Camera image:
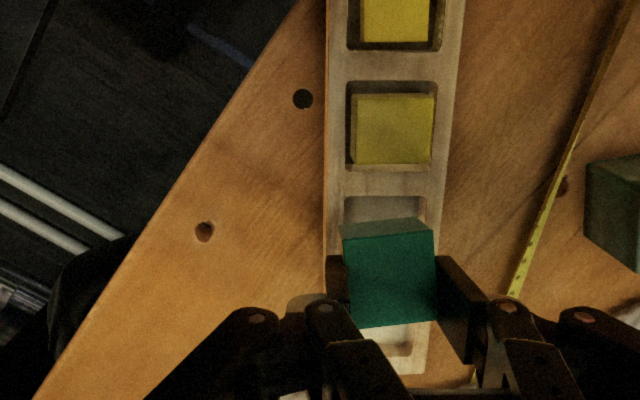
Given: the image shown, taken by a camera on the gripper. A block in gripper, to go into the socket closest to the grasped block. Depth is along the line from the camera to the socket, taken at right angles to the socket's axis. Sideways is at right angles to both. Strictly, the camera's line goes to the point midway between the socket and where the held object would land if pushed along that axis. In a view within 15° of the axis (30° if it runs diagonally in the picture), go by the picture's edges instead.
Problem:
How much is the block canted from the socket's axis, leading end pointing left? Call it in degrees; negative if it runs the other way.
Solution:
4.1
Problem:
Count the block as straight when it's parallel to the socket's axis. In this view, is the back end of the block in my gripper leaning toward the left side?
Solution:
No
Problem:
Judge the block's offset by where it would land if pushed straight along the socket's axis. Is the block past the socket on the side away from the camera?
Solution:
No
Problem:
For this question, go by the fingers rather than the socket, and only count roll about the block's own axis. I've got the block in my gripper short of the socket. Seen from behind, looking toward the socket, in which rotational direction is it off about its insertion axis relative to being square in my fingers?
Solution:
Counter-clockwise
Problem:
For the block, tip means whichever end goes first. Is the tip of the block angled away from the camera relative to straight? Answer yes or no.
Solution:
yes
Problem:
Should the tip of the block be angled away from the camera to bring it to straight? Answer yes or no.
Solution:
no
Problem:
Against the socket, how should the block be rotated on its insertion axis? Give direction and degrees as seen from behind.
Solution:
Clockwise 6.2°
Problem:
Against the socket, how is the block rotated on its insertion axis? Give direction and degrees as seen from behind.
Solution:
Anticlockwise 6.2°
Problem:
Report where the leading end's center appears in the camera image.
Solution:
(379, 260)
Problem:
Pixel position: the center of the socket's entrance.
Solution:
(383, 235)
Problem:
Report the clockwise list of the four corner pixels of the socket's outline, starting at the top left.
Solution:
(343, 196), (427, 195), (420, 272), (341, 273)
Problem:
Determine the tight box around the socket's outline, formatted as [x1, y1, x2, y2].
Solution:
[341, 195, 427, 273]
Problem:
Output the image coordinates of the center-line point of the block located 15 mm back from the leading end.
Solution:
(387, 273)
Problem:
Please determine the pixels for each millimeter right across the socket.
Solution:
2.2
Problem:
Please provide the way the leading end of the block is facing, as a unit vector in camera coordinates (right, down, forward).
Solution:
[-0.04, -0.17, 0.98]
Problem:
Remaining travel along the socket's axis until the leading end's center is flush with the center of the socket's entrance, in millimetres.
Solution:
28.3 mm
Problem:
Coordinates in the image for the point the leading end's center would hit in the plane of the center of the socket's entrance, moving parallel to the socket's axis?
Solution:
(369, 231)
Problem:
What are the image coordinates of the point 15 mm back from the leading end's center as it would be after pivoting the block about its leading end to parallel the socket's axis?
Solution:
(386, 280)
